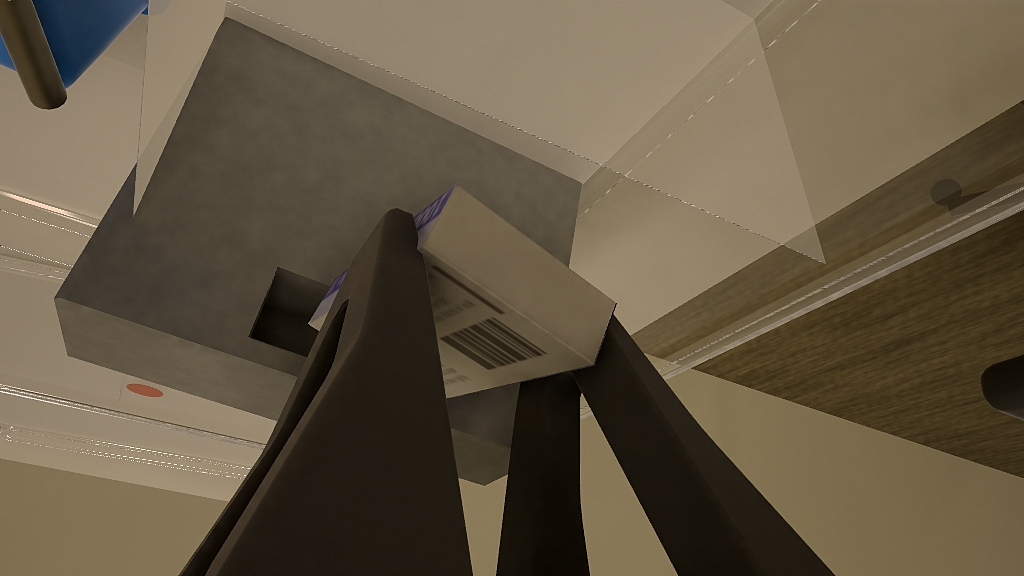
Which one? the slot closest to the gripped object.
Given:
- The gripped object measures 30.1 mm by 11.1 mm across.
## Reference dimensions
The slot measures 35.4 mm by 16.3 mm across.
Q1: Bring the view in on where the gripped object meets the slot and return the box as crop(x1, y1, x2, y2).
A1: crop(120, 50, 600, 530)
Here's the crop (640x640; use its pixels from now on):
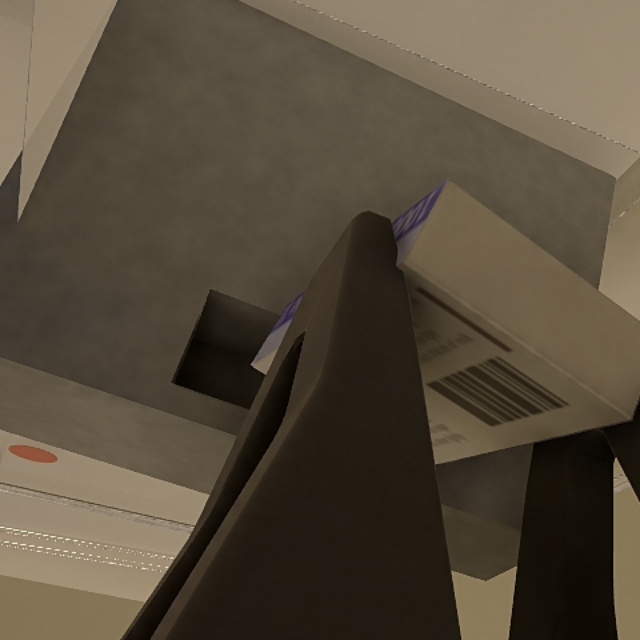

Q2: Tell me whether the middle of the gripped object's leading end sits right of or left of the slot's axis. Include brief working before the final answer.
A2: Leading end at (355,388), slot at (306,375)
Gap along the axis ≈ 3.5 mm
Pushed straight in, it lands at (348,396)
Its miss has a component of 44.6 px right
Scale that way ≈ 6.53 px/mm
Offset = 44.6 / 6.53 = 6.8 mm
Answer: Right

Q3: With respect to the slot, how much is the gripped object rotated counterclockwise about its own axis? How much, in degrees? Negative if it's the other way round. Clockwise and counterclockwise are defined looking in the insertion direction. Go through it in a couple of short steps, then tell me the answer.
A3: Across its leading end, its midline runs from (269,334) to (435,438)
Matched to the slot, that would run from (261,349) to (440,424)
So it's rolled about 9° clockwise
Answer: -9

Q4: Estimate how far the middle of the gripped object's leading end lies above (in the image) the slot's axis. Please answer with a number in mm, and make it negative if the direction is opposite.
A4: -2.2

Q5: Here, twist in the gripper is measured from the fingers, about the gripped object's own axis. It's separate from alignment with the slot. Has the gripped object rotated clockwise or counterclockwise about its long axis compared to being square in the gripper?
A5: Clockwise

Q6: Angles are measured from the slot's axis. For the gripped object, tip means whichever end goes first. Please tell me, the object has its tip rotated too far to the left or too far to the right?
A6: Too far to the left.

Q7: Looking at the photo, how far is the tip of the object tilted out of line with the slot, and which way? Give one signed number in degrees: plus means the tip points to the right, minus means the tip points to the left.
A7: -6°

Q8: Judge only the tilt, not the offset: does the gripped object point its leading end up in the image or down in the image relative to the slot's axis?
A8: Up

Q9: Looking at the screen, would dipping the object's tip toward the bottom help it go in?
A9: Yes
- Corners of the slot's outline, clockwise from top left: (210,288), (425,369), (400,461), (170,382)
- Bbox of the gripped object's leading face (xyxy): [249, 304, 449, 469]
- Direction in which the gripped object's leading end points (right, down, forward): [-0.52, 0.23, 0.82]
